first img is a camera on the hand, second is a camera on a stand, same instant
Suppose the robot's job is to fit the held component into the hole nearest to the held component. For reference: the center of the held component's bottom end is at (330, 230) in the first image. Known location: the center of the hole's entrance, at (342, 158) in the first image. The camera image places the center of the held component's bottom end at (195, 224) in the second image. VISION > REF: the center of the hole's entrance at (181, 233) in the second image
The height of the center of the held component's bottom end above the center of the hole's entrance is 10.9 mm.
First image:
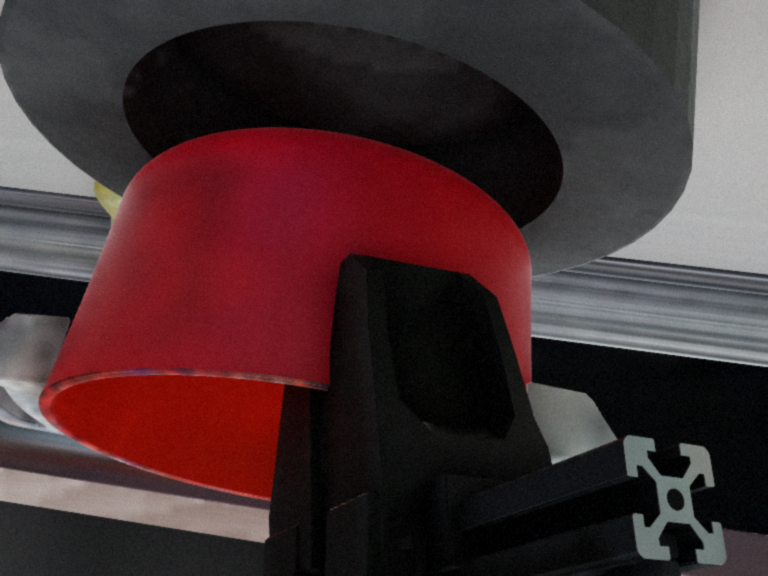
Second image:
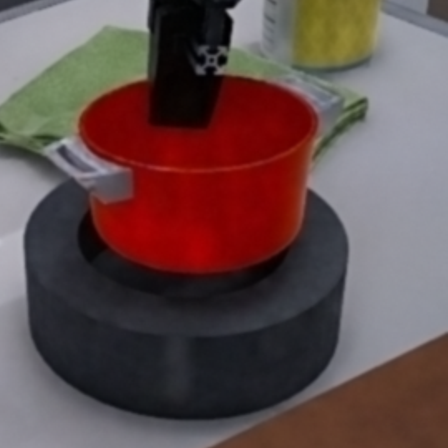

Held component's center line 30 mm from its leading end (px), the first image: (305, 370)
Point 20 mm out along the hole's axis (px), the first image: (324, 252)
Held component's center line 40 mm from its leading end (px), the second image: (195, 134)
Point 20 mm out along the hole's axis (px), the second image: (182, 193)
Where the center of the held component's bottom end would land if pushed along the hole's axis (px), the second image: (194, 247)
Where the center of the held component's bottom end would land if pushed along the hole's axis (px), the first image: (340, 182)
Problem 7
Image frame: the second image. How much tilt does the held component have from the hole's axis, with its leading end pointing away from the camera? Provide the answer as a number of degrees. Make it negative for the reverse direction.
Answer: -4
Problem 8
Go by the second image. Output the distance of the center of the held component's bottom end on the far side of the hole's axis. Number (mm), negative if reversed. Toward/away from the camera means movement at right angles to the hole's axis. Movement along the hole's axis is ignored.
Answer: -9.0
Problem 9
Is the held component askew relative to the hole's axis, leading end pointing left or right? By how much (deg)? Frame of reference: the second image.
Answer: Right, 1°
